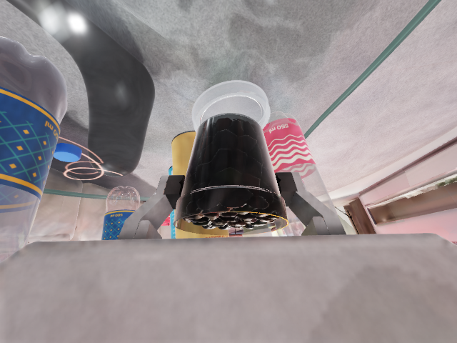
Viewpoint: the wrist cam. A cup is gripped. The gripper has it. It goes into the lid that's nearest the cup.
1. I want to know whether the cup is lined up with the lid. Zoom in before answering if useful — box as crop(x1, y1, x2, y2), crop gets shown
crop(50, 0, 320, 270)
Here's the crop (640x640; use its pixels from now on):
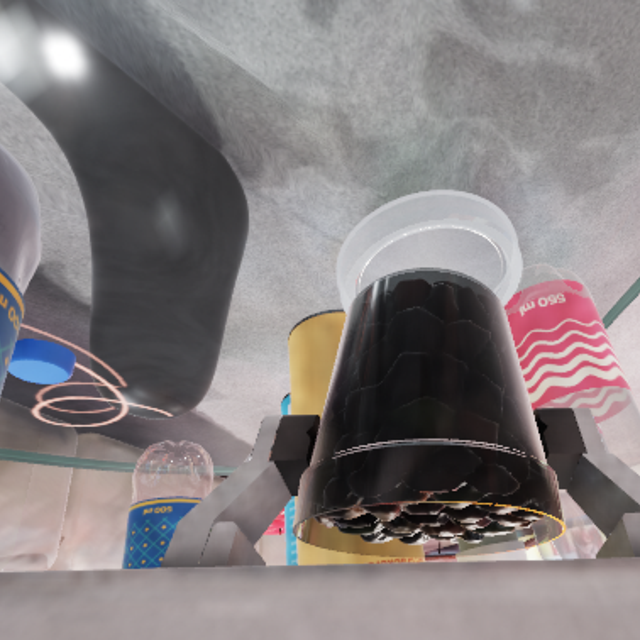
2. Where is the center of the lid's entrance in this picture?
(432, 293)
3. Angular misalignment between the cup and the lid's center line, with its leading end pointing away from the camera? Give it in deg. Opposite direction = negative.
4
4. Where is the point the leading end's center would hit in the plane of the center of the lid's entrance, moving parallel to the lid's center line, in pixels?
(414, 269)
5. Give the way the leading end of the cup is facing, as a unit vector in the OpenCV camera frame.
[-0.01, -0.88, 0.47]
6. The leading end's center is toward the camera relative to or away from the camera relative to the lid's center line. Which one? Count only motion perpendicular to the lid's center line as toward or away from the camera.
toward
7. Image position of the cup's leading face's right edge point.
(505, 316)
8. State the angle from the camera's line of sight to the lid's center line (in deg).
51°
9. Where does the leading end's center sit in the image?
(426, 325)
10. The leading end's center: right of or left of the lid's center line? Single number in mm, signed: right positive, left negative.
-4.7
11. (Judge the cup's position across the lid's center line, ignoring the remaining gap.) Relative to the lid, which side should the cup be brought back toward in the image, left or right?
Right
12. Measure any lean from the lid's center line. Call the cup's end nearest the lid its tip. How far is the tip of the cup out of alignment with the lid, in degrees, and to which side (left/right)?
9 degrees, right
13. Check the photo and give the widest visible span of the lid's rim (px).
160 px
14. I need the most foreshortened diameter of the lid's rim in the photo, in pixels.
106 px
